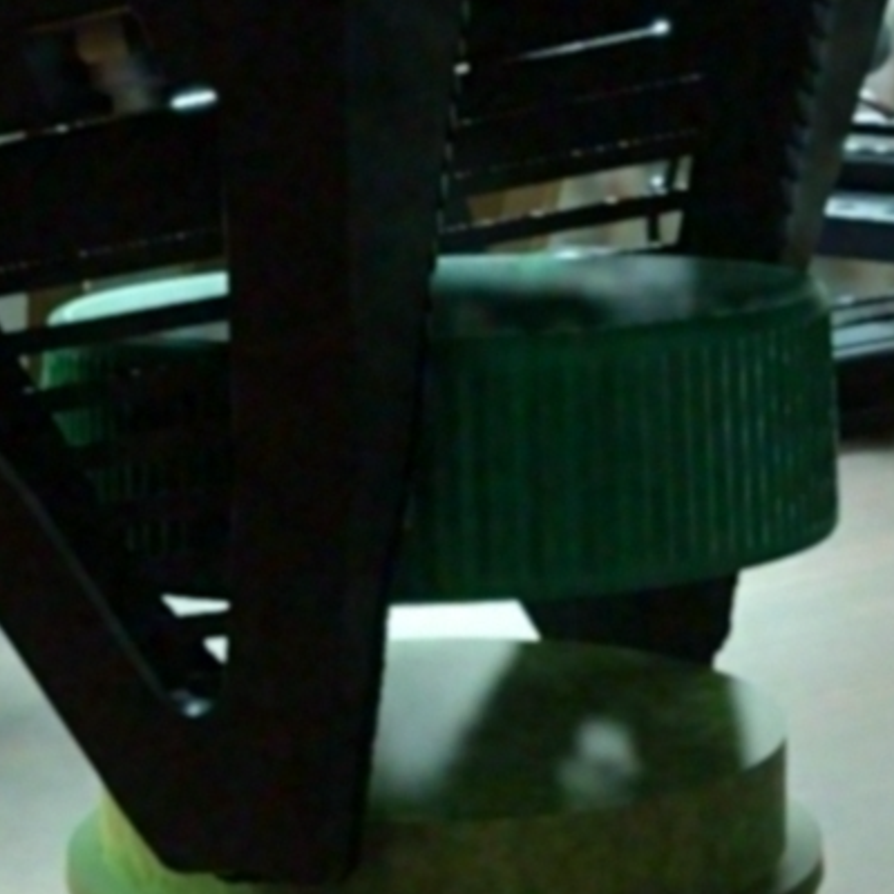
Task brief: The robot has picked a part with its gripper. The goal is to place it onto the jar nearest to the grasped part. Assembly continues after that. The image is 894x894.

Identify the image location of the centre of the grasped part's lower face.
[445, 534]
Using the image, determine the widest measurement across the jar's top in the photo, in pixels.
688
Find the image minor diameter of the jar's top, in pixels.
175
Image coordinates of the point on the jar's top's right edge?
[790, 712]
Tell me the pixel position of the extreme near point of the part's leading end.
[445, 607]
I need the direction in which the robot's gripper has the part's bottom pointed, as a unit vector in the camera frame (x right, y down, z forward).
[0.05, 0.97, 0.22]
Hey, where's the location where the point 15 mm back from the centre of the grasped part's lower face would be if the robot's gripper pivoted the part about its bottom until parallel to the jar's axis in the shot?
[442, 357]
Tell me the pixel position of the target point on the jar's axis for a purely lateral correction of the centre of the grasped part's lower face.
[439, 535]
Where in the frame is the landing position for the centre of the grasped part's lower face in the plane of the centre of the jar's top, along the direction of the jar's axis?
[447, 716]
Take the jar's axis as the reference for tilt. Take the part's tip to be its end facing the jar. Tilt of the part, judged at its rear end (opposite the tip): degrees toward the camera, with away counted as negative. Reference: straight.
-2°
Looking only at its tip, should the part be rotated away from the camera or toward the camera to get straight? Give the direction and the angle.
Away from the camera, 2°
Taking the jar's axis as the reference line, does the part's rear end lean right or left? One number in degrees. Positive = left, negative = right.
1
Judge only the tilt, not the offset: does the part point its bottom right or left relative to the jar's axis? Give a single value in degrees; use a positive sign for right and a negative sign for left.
1
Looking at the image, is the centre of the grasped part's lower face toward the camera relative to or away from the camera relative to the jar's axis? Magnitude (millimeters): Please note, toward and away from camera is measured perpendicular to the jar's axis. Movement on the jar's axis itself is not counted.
0.5 mm away
